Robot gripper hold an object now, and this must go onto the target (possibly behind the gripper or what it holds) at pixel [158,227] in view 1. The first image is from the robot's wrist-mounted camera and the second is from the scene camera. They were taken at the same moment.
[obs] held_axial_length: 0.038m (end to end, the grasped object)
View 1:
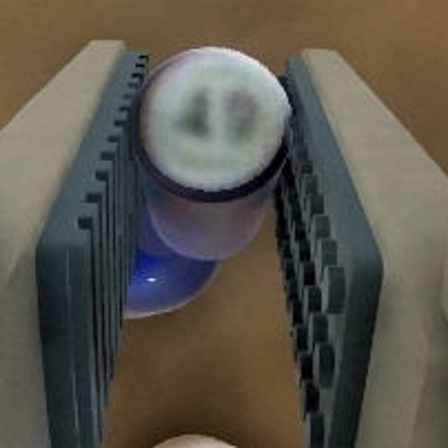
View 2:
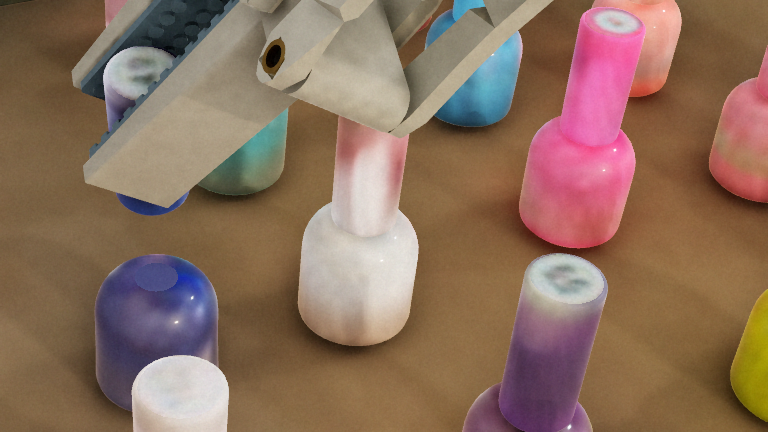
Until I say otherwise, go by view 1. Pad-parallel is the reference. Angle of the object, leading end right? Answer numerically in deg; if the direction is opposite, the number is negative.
0
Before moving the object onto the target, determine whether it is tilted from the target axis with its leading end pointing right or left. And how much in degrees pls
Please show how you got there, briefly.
Leading end at (206, 204)
30 mm back along its center line: (210, 142)
If it were straight, that would be at (277, 163)
The difference has a component of 64.4 px left
At about 8.71 px/mm, that's 64.4 / 8.71 = 7.4 mm
Its tail end leans asin(7.4 / 30) = 14° that way, so its leading end points right
So: right, 14°
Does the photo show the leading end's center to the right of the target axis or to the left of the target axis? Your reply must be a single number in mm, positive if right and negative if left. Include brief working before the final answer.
Leading end at (206, 204), target at (158, 227)
Gap along the axis ≈ 25.2 mm
Pushed straight on, it lands at (168, 226)
Its miss has a component of 9.8 px right
Scale that way ≈ 5.64 px/mm
Offset = 9.8 / 5.64 = 1.7 mm
So: 1.7
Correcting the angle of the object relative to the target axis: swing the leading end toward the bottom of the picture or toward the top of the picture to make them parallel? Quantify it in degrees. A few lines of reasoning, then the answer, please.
Leading end at (206, 204)
30 mm back along its center line: (210, 142)
If it were straight, that would be at (277, 163)
The difference has a component of 18.5 px toward the top of the picture
At about 8.9 px/mm, that's 18.5 / 8.9 = 2.1 mm
Its tail end leans asin(2.1 / 30) = 4° that way, so its leading end points toward the bottom of the picture
So: up, 4°
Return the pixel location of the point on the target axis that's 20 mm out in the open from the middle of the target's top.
(186, 211)
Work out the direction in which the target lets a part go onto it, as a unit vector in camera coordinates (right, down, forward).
[-0.30, 0.06, 0.95]
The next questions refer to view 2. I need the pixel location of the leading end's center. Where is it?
(152, 187)
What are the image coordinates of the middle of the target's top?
(156, 277)
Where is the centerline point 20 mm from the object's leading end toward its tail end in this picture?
(148, 129)
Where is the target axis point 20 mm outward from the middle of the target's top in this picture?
(155, 210)
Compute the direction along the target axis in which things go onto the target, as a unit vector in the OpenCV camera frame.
[-0.10, 0.78, 0.62]
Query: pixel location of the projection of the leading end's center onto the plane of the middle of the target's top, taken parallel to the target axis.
(153, 272)
